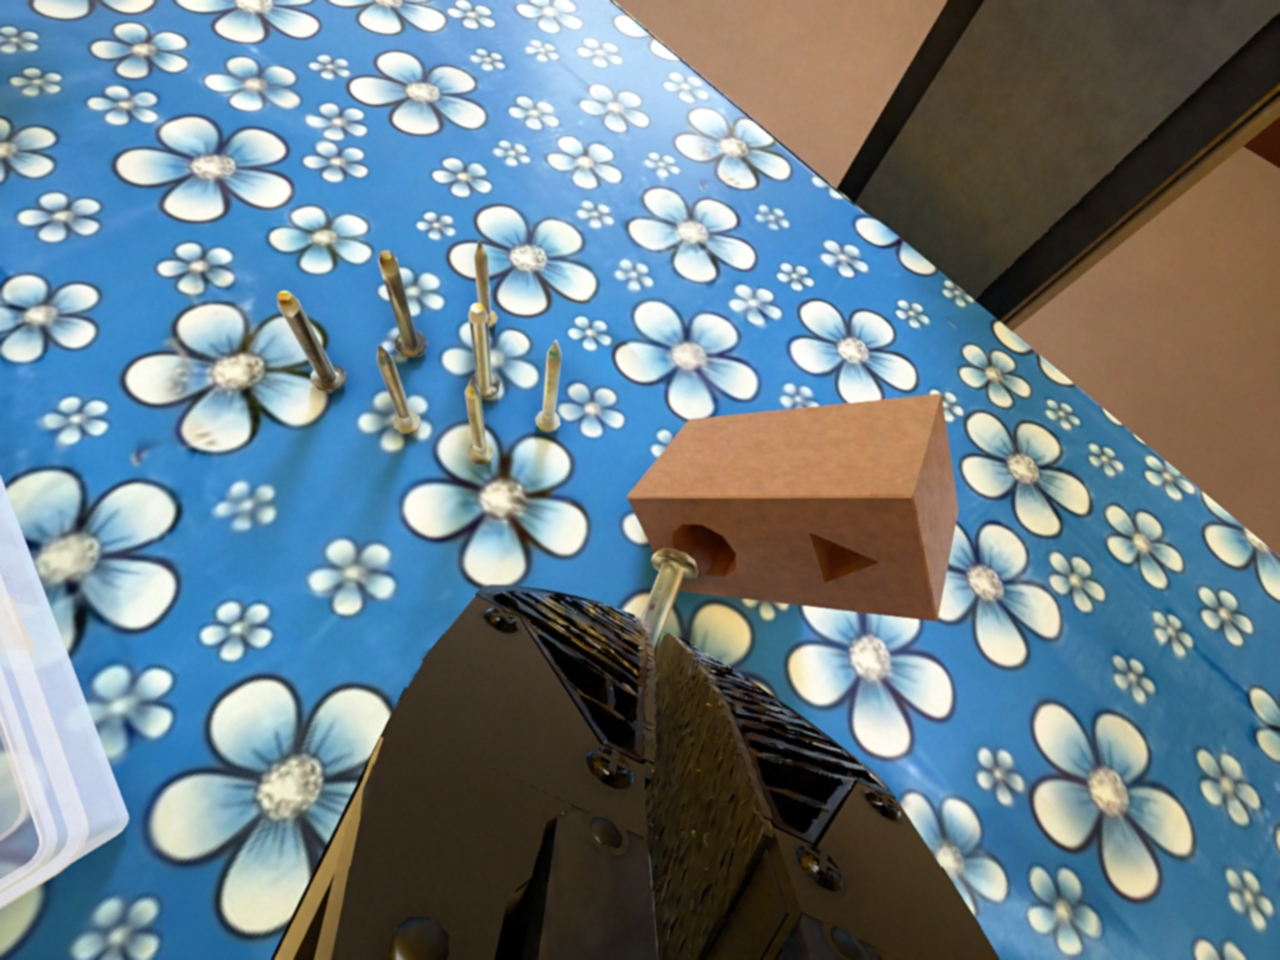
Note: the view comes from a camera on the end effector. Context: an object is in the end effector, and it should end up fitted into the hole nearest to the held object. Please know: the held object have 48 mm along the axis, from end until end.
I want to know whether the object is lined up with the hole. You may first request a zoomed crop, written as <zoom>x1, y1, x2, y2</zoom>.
<zoom>600, 470, 800, 670</zoom>
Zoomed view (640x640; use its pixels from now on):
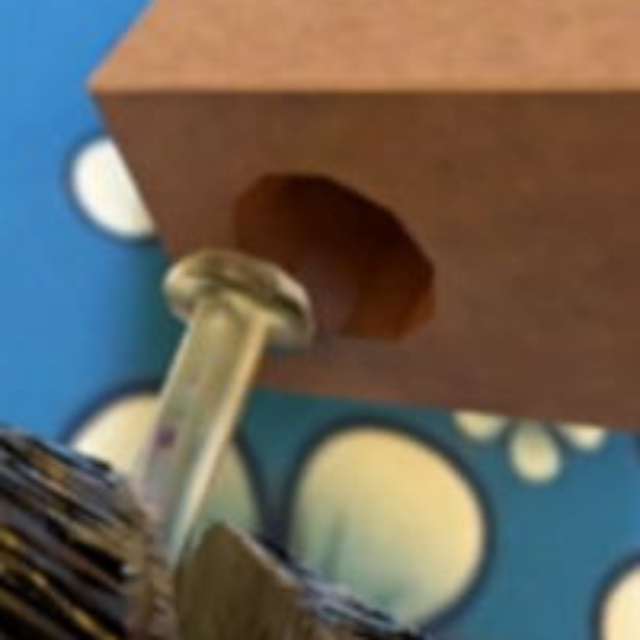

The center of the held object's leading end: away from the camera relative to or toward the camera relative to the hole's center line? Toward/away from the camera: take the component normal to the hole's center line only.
Away

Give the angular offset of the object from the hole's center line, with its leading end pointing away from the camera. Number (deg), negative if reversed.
-9

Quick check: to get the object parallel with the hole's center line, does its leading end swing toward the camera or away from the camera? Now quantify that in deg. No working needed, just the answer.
9 degrees away

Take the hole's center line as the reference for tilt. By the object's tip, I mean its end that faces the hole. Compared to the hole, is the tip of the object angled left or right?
Left.
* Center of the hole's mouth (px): [331, 259]
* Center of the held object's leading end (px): [250, 277]
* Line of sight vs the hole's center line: 52 degrees
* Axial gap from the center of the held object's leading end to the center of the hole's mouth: 1 mm
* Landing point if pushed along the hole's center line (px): [255, 269]
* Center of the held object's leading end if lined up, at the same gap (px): [326, 267]
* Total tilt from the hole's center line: 14 degrees
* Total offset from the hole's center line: 7 mm
